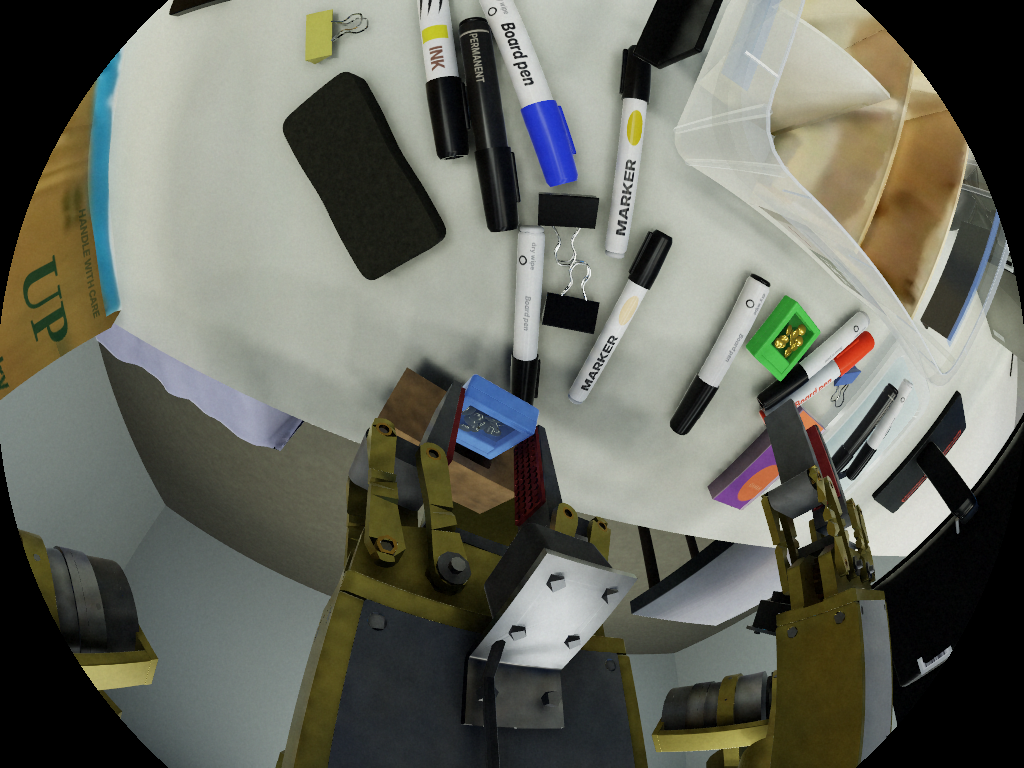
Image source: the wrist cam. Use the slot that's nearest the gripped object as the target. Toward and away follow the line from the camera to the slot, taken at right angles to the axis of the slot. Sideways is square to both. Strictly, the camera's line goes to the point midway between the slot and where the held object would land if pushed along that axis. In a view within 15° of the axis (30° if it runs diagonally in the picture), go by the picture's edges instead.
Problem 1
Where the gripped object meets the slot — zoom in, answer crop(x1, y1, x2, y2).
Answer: crop(380, 370, 540, 530)
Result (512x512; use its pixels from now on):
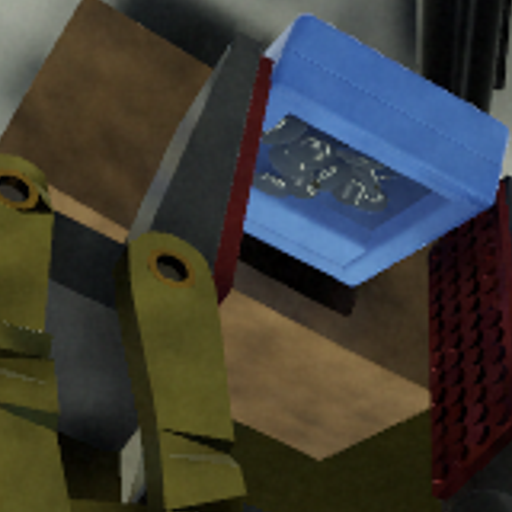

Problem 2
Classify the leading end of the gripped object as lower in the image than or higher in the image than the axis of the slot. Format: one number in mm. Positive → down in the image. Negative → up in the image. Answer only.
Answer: -2.9

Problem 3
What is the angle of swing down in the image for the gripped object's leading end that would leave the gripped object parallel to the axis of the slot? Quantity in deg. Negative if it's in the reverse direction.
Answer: 1

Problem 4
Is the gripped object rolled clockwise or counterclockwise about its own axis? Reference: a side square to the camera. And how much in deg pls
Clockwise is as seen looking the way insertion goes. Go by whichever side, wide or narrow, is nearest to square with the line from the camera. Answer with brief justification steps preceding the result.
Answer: Across its leading end, its midline runs from (181, 159) to (364, 254)
Square to the camera, that would run from (208, 126) to (342, 290)
So it's rolled about 27° counterclockwise
Final answer: counterclockwise, 27°

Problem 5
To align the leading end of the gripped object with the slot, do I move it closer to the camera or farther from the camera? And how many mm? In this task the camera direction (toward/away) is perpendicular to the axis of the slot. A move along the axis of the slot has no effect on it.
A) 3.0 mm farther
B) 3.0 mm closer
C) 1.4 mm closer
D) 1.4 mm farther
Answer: B

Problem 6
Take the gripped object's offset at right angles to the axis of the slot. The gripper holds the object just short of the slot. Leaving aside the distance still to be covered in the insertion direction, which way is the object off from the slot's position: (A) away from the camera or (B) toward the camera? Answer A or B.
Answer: A

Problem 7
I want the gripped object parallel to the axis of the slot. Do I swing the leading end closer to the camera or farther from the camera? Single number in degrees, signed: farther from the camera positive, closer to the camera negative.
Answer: -8
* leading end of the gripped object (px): (275, 208)
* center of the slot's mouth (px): (270, 232)
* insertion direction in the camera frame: [-0.55, 0.51, 0.66]
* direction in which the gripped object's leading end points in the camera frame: [-0.49, 0.43, 0.76]
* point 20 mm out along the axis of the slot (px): (317, 191)
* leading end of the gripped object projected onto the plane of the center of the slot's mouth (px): (269, 213)
